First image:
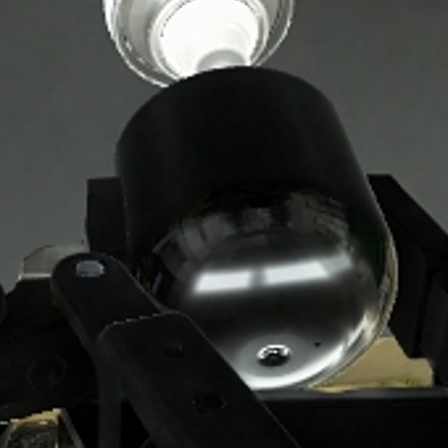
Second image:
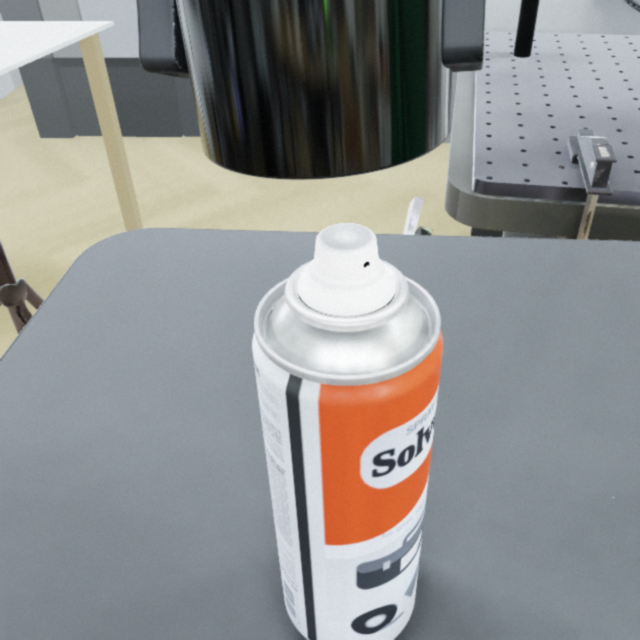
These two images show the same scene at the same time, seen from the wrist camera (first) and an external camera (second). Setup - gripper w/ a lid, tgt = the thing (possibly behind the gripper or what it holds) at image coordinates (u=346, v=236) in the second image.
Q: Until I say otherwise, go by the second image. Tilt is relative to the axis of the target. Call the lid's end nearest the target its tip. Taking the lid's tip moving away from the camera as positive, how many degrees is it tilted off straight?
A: -4°

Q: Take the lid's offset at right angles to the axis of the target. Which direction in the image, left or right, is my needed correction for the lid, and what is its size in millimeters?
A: Right, 4.3 mm

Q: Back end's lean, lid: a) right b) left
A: b

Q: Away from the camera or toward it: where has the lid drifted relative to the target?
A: Toward it
